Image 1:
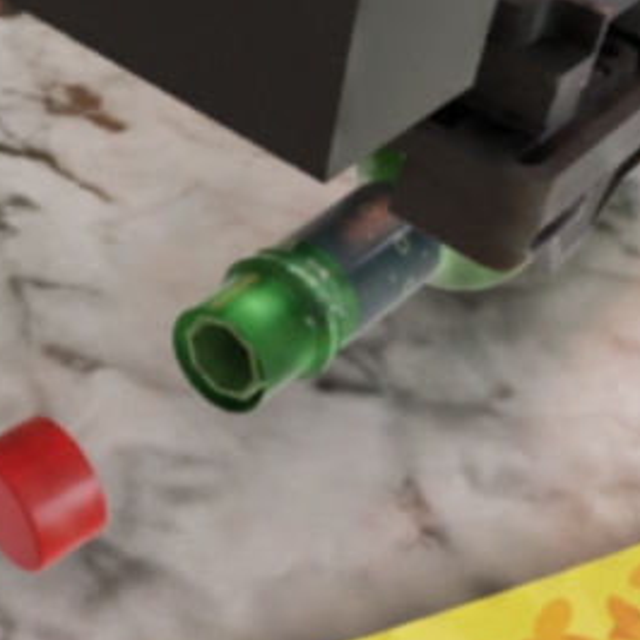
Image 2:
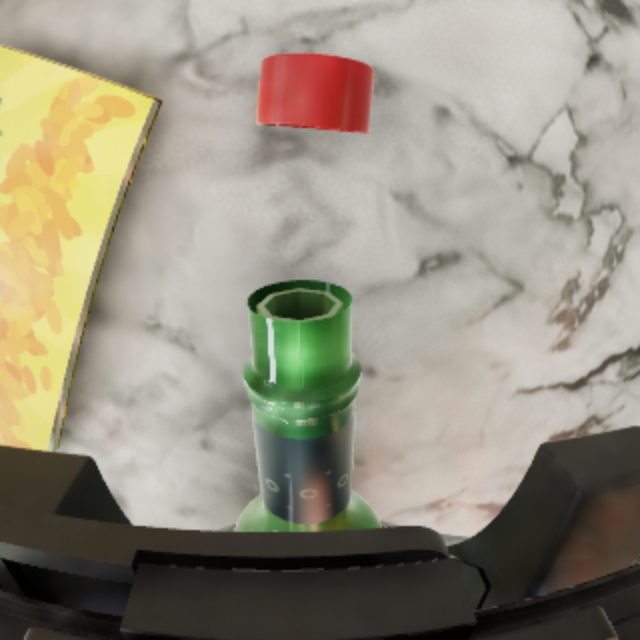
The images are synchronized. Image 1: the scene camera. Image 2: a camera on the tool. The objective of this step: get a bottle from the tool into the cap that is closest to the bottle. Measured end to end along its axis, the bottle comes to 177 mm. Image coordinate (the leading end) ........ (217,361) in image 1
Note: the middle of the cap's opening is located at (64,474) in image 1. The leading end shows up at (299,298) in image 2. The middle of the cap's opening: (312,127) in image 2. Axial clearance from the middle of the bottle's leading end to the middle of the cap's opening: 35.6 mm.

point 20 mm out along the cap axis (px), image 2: (304,220)
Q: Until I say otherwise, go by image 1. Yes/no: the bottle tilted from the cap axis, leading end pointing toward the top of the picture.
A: no
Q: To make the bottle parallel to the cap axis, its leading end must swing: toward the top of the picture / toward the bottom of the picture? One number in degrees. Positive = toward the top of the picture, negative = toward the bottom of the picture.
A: +4
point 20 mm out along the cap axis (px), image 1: (152,421)
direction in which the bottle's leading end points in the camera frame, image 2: [-0.03, -0.92, -0.39]
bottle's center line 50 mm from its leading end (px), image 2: (305,469)
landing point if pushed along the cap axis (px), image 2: (313,127)
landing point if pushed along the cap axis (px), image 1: (64,452)
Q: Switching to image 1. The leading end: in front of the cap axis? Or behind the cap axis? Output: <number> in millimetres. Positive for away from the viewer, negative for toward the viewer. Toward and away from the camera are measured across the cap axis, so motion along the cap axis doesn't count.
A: -5.0
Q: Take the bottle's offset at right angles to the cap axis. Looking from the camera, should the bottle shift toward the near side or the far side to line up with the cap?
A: Far side
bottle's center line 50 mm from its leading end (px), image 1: (368,250)
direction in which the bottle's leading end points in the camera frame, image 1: [-0.65, 0.46, -0.60]
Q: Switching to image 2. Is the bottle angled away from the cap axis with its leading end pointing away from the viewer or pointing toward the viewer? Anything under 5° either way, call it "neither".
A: neither
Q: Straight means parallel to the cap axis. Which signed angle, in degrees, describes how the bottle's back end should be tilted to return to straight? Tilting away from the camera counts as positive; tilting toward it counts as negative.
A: -2°
